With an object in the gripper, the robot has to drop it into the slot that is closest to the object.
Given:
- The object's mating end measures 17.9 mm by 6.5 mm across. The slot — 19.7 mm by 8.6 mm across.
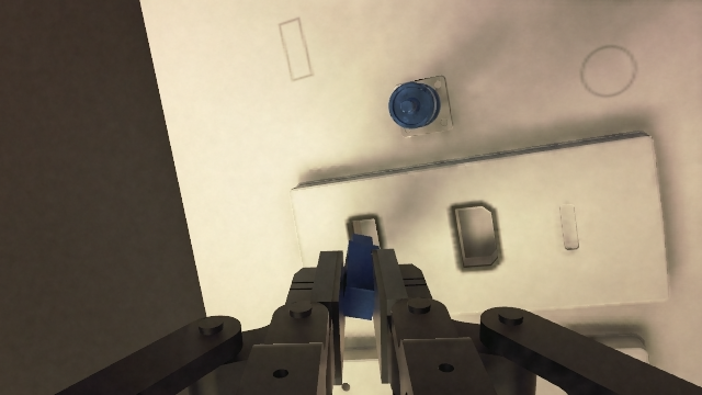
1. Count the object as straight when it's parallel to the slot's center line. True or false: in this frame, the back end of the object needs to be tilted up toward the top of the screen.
True

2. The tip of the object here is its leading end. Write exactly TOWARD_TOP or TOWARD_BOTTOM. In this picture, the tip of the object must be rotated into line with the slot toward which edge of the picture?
TOWARD_BOTTOM

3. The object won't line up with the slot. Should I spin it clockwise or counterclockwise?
Spin it 20° counterclockwise.

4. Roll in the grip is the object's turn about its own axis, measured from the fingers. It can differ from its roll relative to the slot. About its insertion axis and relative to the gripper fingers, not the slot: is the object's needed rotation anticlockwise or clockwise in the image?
anticlockwise

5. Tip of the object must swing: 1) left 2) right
2

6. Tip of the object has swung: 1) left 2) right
1
